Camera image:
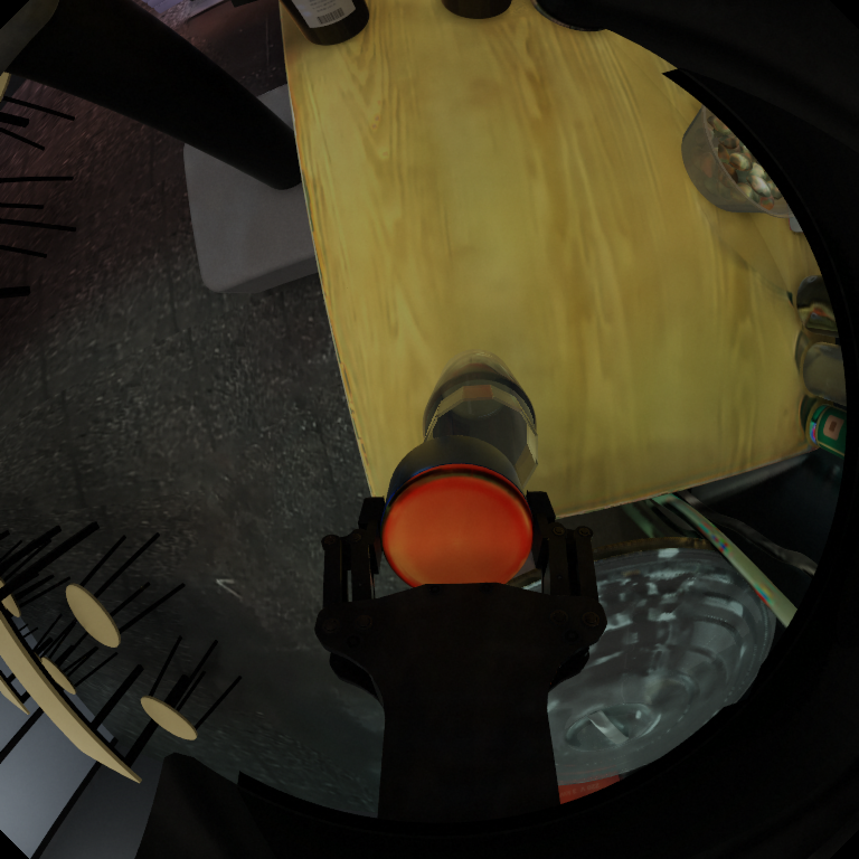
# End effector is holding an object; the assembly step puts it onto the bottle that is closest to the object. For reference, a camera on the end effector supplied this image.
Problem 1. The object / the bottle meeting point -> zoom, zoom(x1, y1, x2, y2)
zoom(310, 350, 560, 600)
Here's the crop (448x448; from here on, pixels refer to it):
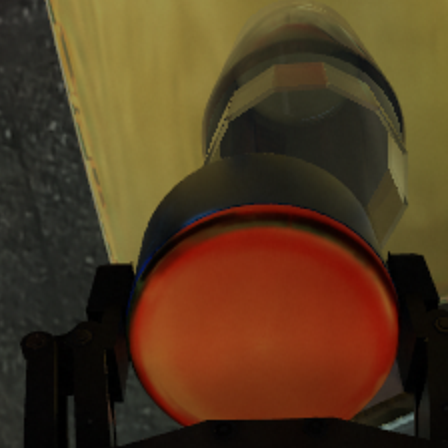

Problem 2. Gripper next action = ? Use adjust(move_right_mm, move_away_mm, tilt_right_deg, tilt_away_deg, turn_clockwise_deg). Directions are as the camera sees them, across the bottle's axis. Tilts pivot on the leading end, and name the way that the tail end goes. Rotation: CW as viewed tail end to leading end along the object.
adjust(12.4, -19.5, -4, 2, 0)

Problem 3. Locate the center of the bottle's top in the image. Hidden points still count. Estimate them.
(306, 185)

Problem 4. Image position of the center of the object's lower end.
(258, 265)

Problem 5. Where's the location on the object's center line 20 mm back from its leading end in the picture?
(261, 300)

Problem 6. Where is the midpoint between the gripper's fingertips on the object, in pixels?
(260, 280)

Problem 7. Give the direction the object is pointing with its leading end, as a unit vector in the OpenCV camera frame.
[0.03, -0.25, 0.97]

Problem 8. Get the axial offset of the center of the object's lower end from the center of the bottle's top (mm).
9

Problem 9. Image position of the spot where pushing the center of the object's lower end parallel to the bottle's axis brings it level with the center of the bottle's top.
(260, 251)

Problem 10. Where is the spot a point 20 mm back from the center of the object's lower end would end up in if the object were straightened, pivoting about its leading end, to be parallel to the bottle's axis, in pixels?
(255, 302)

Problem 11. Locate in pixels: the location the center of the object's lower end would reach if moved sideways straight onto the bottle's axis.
(307, 197)
